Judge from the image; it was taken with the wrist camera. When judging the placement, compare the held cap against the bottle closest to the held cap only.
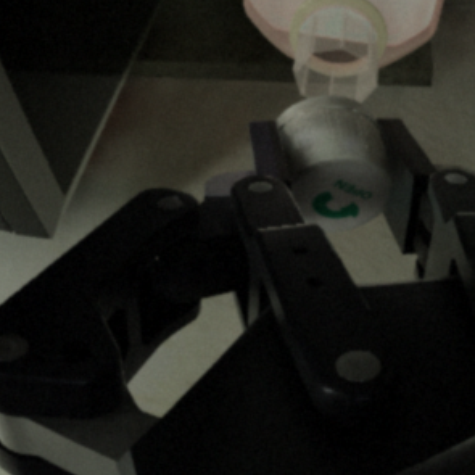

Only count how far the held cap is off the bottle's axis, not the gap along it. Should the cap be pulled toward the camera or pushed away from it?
pulled

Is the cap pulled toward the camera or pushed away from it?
pushed

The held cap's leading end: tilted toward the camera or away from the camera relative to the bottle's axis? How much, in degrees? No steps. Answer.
away, 3.7 degrees

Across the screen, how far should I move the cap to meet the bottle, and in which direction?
1.8 mm to the right

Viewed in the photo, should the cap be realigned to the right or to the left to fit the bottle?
Right

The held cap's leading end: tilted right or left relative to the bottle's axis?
left

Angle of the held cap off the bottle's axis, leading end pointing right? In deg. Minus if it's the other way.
-12.9

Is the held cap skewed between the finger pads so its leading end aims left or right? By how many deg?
0.0 degrees
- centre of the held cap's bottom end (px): [322, 137]
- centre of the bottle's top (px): [335, 78]
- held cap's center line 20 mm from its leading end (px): [332, 190]
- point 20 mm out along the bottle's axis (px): [330, 127]
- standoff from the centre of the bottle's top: 18.2 mm
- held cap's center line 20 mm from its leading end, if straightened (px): [314, 193]
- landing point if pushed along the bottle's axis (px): [327, 93]
